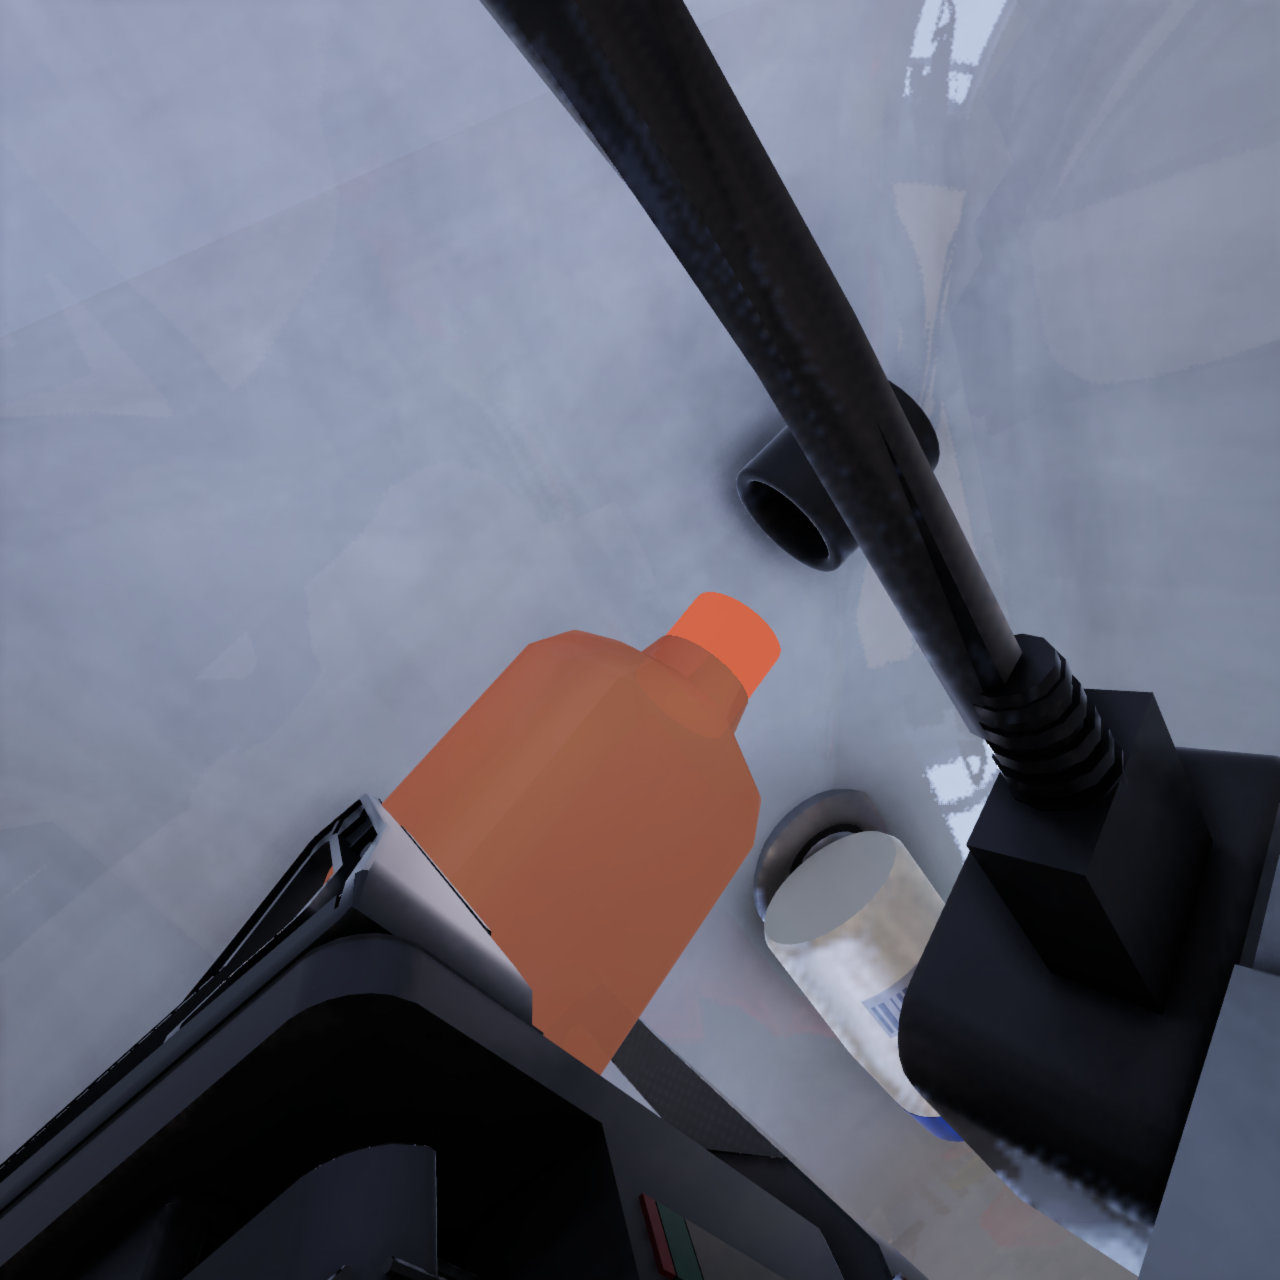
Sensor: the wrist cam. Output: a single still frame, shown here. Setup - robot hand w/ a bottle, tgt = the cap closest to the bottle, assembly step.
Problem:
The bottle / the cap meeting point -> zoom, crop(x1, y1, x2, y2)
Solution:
crop(520, 340, 1180, 1000)
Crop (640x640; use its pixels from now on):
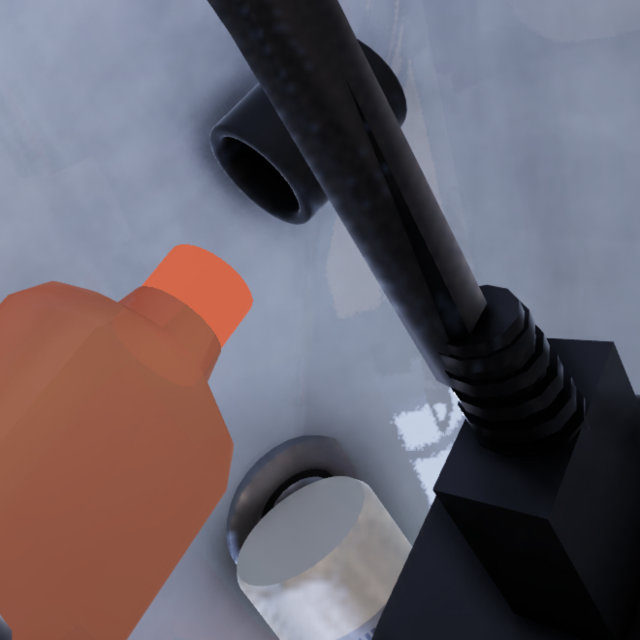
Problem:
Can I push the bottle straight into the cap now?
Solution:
No. Tilt the bottle's back end 5.6 degrees left and 15.6 degrees away from the camera, pivoting on its leading end. Move the bottle 9.0 mm left and 4.1 mm towards the camera. Then guide it straight in.
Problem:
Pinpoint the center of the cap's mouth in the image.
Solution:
(256, 178)
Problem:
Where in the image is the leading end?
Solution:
(210, 279)
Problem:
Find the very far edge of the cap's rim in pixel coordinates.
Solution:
(245, 191)
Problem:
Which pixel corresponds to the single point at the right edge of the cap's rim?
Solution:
(295, 216)
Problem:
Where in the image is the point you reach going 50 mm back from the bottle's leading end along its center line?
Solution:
(77, 449)
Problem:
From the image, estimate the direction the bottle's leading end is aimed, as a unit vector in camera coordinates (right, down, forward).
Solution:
[0.60, -0.72, 0.35]
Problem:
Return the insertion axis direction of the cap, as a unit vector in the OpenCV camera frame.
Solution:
[0.71, -0.70, 0.08]
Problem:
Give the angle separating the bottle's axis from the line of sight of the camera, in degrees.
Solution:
63.9 degrees
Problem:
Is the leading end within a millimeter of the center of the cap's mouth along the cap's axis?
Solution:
No
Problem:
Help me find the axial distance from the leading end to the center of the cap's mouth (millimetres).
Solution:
23.6 mm
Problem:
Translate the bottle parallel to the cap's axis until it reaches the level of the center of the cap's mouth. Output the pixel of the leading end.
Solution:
(279, 209)
